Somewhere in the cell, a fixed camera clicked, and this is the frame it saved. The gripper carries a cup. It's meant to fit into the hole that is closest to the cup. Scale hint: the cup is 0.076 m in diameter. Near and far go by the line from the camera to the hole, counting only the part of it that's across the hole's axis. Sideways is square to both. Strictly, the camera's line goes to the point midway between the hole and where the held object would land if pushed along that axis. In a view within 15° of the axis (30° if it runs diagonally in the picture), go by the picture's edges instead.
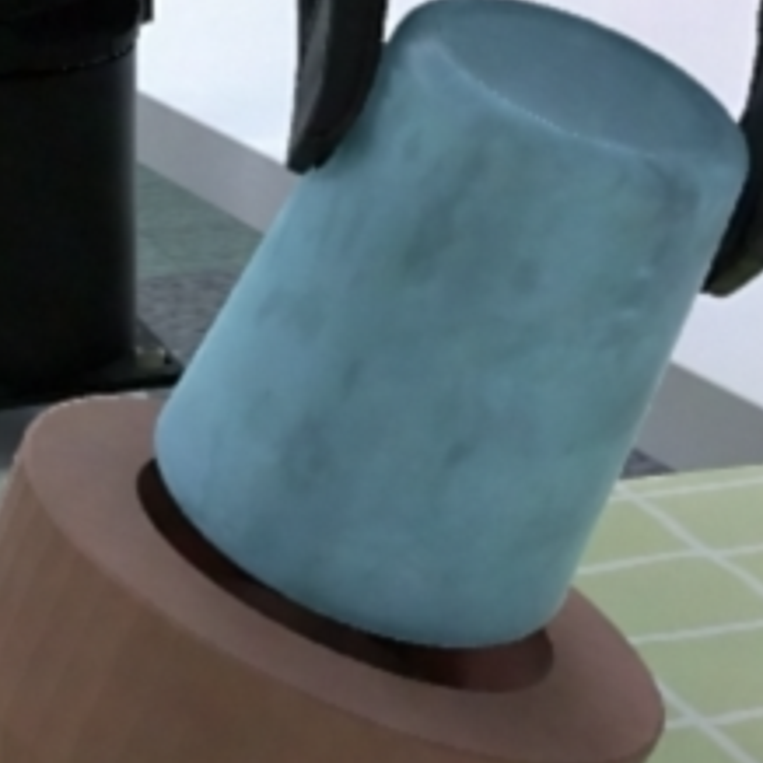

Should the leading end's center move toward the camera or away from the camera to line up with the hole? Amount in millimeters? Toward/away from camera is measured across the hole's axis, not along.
Toward, 8.4 mm
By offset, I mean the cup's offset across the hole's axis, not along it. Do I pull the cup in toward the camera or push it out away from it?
Pull it in toward the camera, 8.4 mm.
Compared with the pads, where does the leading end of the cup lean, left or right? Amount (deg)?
Left, 3°
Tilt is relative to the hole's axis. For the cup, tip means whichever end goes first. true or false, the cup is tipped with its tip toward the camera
false
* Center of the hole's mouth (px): (345, 564)
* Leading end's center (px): (360, 503)
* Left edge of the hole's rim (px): (142, 466)
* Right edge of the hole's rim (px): (553, 665)
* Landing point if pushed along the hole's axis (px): (340, 543)
